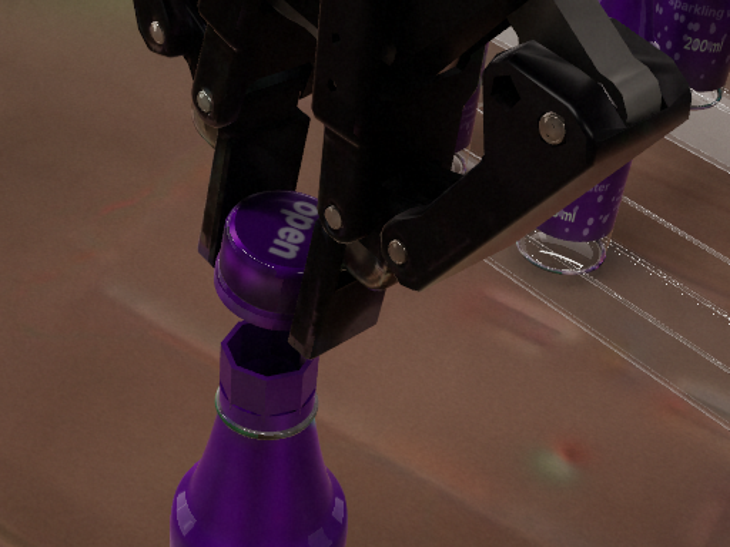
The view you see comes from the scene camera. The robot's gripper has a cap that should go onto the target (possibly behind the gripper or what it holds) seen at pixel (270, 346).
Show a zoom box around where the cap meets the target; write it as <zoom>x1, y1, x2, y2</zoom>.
<zoom>130, 220, 410, 500</zoom>
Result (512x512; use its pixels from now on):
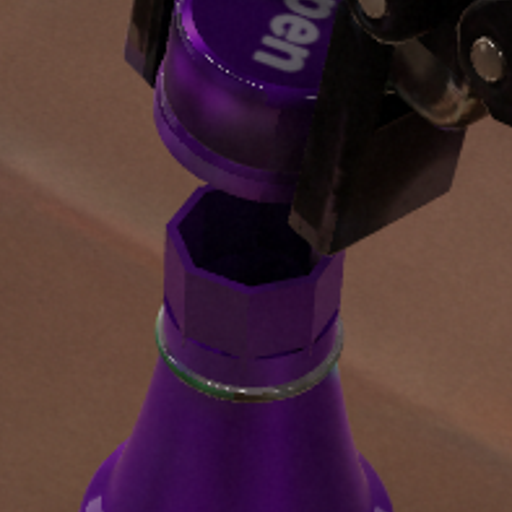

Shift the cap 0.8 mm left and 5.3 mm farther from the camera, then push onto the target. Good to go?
No. Tilt the cap's rear end 6° left and 6° farther from the camera, pivoting on its leading end. Then make that move, and guide it straight on.
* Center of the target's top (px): [255, 232]
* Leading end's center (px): [269, 117]
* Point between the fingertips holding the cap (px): [283, 125]
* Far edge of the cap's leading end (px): [275, 39]
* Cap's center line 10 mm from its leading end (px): [282, 60]
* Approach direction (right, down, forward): [-0.09, 0.78, 0.61]
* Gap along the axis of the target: 24.1 mm
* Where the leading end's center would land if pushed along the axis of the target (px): [260, 259]
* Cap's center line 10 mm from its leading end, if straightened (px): [273, 54]
